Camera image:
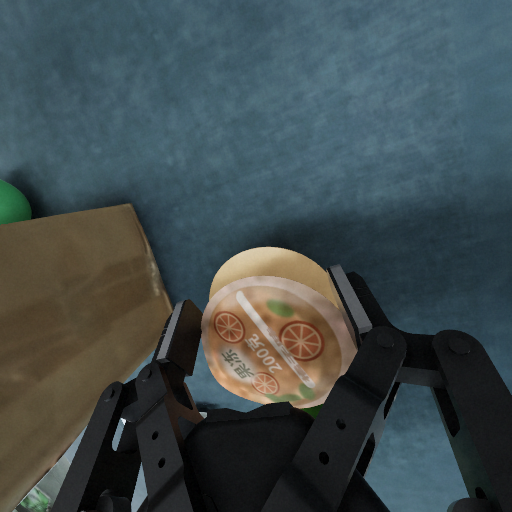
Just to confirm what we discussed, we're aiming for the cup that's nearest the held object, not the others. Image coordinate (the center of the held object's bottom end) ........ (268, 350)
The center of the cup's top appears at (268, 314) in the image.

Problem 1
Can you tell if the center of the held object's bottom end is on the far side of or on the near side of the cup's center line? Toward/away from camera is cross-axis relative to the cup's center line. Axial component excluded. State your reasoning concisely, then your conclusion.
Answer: Leading end at (268, 350), cup at (268, 314)
Gap along the axis ≈ 24.7 mm
Pushed straight on, it lands at (275, 325)
Its miss has a component of 7.8 px to the far side
Scale that way ≈ 1.22 px/mm
Offset = 7.8 / 1.22 = 6.4 mm
Answer: far side
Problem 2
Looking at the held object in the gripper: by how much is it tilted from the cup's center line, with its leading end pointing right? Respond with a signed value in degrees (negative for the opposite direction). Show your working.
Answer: Leading end at (268, 350)
10 mm back along its center line: (264, 363)
If it were straight, that would be at (265, 363)
The difference has a component of 0.5 px left
At about 1.87 px/mm, that's 0.5 / 1.87 = 0.3 mm
Its rear end leans asin(0.3 / 10) = 2° that way, so its leading end points right
Answer: 2
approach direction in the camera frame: [0.24, -0.32, 0.92]
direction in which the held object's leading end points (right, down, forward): [0.27, -0.31, 0.91]
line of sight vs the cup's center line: 35°
